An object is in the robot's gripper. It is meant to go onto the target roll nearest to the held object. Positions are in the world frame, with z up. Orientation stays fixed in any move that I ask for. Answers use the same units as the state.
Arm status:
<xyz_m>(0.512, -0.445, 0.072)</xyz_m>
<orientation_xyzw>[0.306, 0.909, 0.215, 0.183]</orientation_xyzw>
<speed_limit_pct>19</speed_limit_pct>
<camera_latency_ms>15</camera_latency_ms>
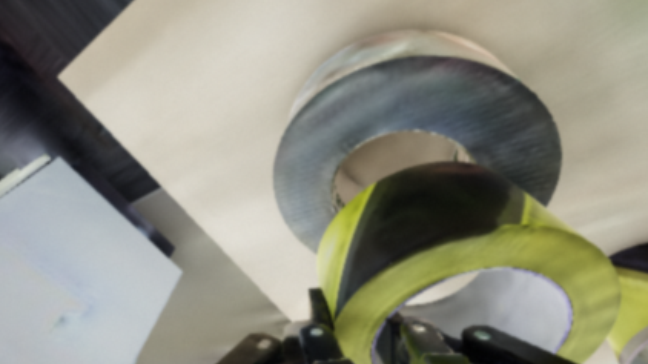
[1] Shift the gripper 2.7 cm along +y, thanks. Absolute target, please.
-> (0.512, -0.418, 0.072)
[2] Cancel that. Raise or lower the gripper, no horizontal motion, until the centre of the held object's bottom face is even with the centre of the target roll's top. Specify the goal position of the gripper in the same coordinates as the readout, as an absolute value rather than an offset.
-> (0.512, -0.445, 0.057)
